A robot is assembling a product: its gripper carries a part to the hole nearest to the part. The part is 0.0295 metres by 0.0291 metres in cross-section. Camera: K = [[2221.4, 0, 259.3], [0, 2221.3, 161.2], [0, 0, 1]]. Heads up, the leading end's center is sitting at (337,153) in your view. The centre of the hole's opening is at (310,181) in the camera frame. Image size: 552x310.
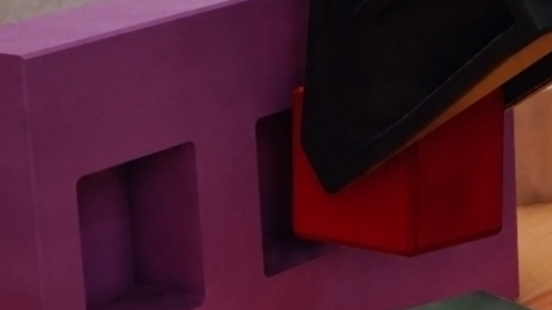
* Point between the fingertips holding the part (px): (362,148)
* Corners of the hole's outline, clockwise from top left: (254,119), (354,86), (362,239), (264,279)
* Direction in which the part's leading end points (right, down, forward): [-0.75, -0.11, 0.66]
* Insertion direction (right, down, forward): [-0.77, -0.11, 0.63]
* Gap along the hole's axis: 3.1 mm
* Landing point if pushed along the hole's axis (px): (325,151)
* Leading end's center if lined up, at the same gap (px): (322,183)
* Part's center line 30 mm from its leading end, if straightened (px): (464,170)
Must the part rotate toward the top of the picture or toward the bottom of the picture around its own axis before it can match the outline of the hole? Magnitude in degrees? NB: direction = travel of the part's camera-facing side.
Down, 5°
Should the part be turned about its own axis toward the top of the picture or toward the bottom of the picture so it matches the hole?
Down
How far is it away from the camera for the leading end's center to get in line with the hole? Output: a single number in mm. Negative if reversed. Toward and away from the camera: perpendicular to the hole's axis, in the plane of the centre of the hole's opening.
-3.4
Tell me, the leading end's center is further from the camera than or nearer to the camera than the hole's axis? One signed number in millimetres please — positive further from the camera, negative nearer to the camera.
3.4
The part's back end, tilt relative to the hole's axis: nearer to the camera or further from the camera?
Nearer
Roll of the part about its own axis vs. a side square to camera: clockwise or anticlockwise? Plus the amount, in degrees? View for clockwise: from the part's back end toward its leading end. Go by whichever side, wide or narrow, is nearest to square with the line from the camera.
Anticlockwise, 12°
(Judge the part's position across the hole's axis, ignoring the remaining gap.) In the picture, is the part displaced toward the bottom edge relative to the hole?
No
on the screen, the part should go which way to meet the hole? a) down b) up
a
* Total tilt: 2°
